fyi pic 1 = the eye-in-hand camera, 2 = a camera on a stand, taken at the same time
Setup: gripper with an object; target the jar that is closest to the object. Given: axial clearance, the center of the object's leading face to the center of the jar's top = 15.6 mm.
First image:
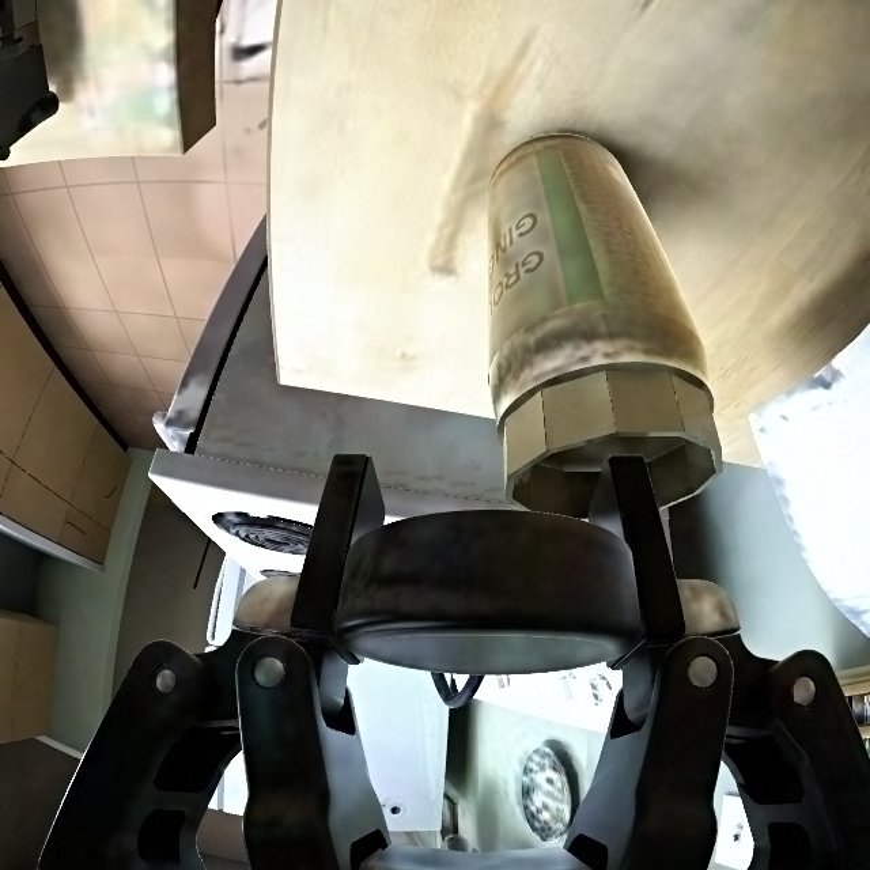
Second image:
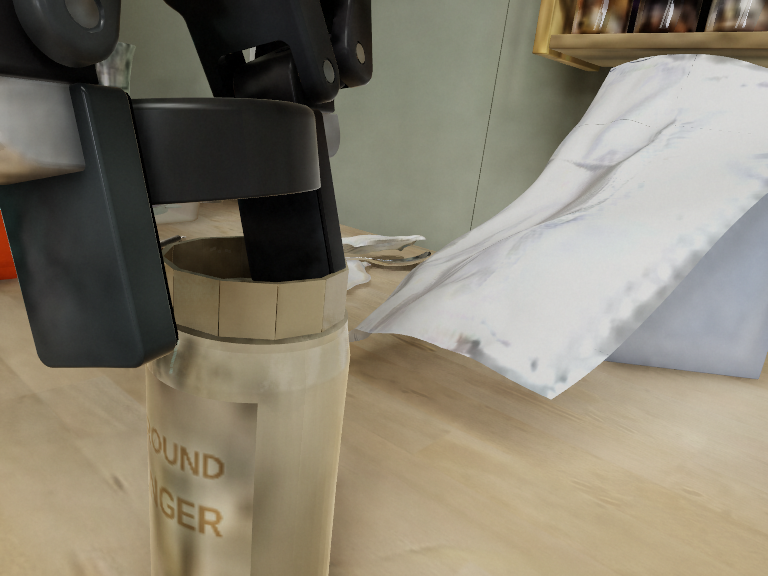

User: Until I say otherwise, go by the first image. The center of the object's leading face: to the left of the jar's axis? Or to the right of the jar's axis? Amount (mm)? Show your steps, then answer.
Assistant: Leading end at (489, 572), jar at (614, 486)
Gap along the axis ≈ 15.6 mm
Pushed straight on, it lands at (490, 489)
Its miss has a component of 125.4 px to the left
Scale that way ≈ 5.36 px/mm
Offset = 125.4 / 5.36 = 23.4 mm
Answer: left, 23.4 mm
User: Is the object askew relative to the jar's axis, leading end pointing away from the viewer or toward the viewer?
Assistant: away
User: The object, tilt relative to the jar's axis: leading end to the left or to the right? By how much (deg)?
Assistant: left, 2°
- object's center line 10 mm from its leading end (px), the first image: (488, 628)
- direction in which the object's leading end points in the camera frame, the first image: [0.07, -0.77, 0.63]
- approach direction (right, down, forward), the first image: [0.05, -0.88, 0.48]
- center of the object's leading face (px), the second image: (189, 197)
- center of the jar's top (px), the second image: (257, 256)
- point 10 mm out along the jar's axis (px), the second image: (259, 213)
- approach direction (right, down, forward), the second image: [-0.11, 0.95, 0.28]
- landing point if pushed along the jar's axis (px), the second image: (188, 278)
